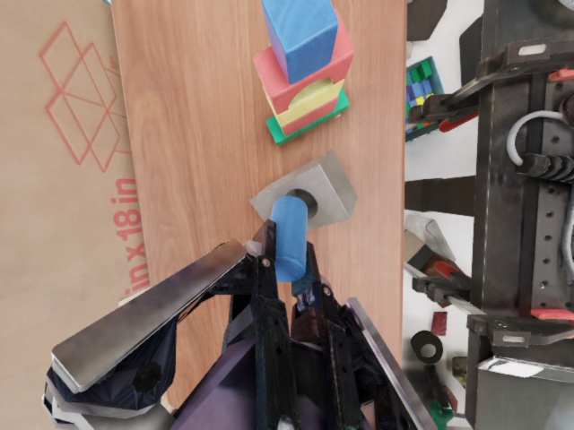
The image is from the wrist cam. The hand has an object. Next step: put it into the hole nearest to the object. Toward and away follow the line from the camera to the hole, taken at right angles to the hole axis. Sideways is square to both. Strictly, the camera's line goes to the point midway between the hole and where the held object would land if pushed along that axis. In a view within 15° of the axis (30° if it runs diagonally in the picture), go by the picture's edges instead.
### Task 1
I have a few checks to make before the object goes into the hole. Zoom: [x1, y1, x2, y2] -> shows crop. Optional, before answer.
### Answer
[220, 170, 360, 310]
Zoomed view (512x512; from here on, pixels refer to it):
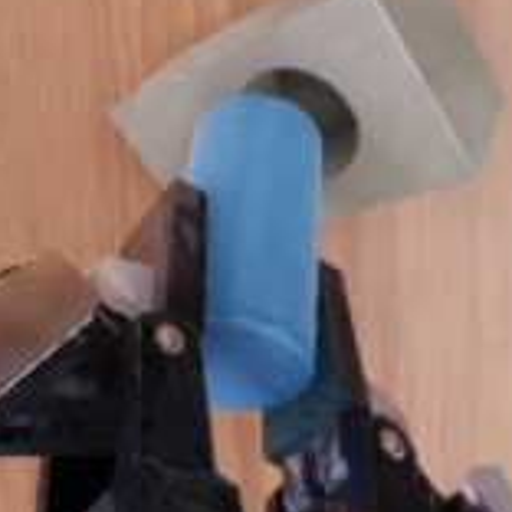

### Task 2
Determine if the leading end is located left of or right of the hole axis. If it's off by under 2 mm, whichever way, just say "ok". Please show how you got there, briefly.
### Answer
Leading end at [257, 143], hole at [294, 127]
Gap along the axis ≈ 10.7 mm
Pushed straight in, it lands at [275, 120]
Its miss has a component of 19.0 px left
Scale that way ≈ 4.05 px/mm
Offset = 19.0 / 4.05 = 4.7 mm
Answer: Left

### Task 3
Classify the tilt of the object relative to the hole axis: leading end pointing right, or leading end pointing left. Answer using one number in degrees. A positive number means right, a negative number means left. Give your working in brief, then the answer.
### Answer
Leading end at [257, 143]
50 mm back along its center line: [235, 319]
If it were straight, that would be at [145, 283]
The difference has a component of 93.3 px right
At about 5.42 px/mm, that's 93.3 / 5.42 = 17.2 mm
Its back end leans asin(17.2 / 50) = 20° that way, so its leading end points left
Answer: -20
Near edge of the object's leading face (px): [288, 99]
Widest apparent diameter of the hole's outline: 132 px
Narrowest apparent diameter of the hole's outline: 104 px
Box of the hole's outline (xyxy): [235, 68, 359, 181]
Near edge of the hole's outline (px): [329, 83]
